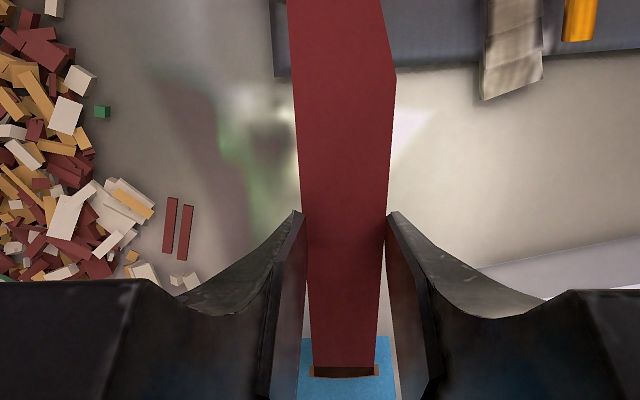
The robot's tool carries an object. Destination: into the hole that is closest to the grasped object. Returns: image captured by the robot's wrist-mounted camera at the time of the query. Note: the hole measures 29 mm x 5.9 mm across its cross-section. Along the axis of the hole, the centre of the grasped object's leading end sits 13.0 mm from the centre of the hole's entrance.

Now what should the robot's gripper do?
Tilt the object's rear end 7° toward the camera, pivoting on its leading end. Shift the object 2.1 mm away from the camera. Then slide it straight in.
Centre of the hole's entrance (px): (343, 371)
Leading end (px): (343, 363)
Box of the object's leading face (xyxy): [313, 358, 374, 367]
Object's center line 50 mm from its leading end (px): (342, 286)
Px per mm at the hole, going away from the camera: 2.0
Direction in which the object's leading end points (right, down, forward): [0.04, 0.81, 0.59]
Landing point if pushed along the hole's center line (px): (344, 375)
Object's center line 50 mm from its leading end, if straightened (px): (340, 300)
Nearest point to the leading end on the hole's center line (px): (343, 358)
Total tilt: 7°
